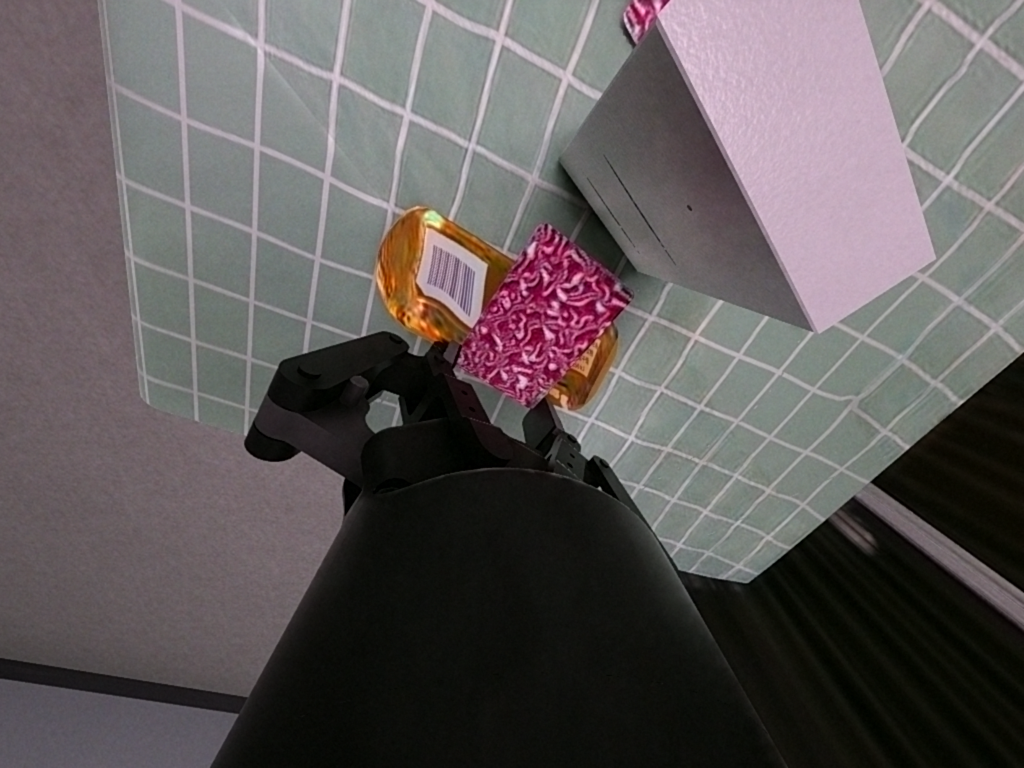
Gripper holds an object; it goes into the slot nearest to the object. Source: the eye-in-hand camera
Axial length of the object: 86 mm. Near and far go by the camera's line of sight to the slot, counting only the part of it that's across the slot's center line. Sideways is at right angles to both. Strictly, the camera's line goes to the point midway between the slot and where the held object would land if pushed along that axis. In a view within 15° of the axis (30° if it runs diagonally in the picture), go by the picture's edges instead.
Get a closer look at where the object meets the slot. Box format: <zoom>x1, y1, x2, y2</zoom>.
<zoom>420, 110, 770, 460</zoom>
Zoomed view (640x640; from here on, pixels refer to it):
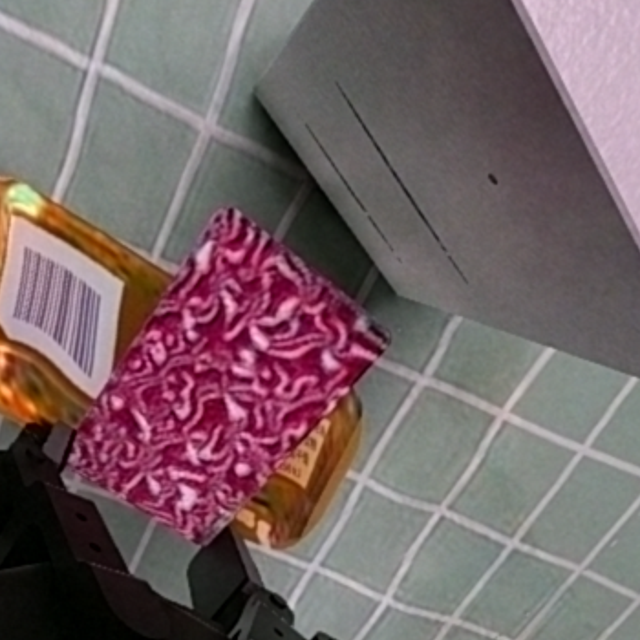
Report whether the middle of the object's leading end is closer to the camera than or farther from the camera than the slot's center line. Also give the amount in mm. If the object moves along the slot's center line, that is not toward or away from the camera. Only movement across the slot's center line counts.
farther, 1.9 mm
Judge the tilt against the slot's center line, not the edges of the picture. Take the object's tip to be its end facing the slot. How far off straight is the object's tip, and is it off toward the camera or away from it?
10°, toward the camera
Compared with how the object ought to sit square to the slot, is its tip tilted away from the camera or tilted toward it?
Toward it
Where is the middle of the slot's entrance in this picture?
(404, 188)
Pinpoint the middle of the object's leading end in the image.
(315, 270)
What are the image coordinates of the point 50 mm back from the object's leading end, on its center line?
(199, 421)
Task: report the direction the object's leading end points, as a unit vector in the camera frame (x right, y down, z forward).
[0.55, -0.69, -0.47]
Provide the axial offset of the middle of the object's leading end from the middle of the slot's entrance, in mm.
25.7 mm
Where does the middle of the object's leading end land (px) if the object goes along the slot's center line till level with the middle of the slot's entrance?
(403, 191)
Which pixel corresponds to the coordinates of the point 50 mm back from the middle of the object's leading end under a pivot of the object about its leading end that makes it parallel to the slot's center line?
(168, 403)
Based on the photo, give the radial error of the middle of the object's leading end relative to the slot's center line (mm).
1.9 mm
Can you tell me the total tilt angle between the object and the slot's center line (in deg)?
15°
